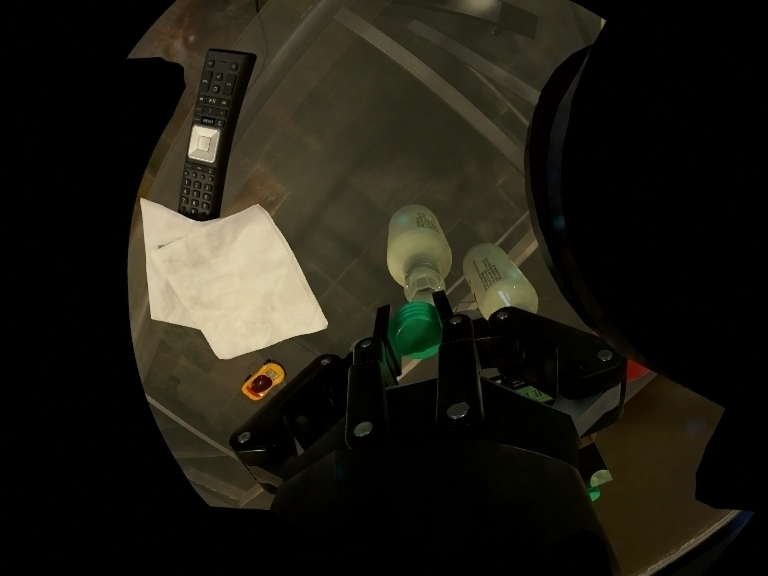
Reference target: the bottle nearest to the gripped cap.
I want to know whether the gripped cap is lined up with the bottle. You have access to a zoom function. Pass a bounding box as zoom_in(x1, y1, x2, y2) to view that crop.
zoom_in(370, 260, 470, 360)
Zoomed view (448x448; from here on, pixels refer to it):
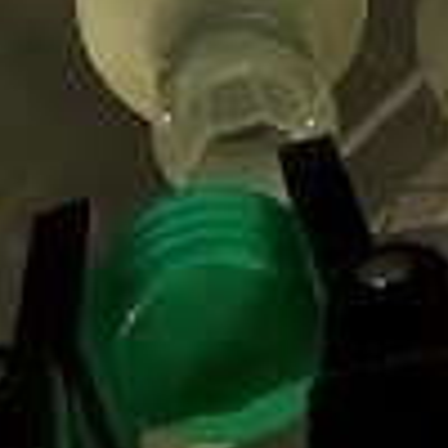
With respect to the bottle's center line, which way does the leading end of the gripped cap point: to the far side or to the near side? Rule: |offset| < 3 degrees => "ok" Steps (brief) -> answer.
Leading end at x=213, y=276
10 mm back along its center line: x=218, y=321
If it were straight, that would be at x=217, y=320
The difference has a component of 0.7 px to the far side
At about 7.47 px/mm, that's 0.7 / 7.47 = 0.1 mm
Its tail end leans asin(0.1 / 10) = 1° that way, so its leading end points to the near side
Answer: ok
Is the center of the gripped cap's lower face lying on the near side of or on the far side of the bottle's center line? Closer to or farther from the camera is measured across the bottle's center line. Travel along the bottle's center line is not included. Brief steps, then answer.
Leading end at x=213, y=276, bottle at x=254, y=184
Gap along the axis ≈ 14.4 mm
Pushed straight on, it lands at x=207, y=218
Its miss has a component of 26.9 px to the far side
Scale that way ≈ 7.01 px/mm
Offset = 26.9 / 7.01 = 3.8 mm
Answer: Far side
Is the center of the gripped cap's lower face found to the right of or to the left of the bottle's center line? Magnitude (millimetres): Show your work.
Leading end at x=213, y=276, bottle at x=254, y=184
Gap along the axis ≈ 14.4 mm
Pushed straight on, it lands at x=207, y=218
Its miss has a component of 51.3 px left
Scale that way ≈ 7.93 px/mm
Offset = 51.3 / 7.93 = 6.5 mm
Answer: 6.5 mm left
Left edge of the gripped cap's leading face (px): x=106, y=290
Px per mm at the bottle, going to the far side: 7.1
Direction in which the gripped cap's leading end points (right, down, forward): [0.03, -0.43, 0.90]
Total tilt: 1 degree
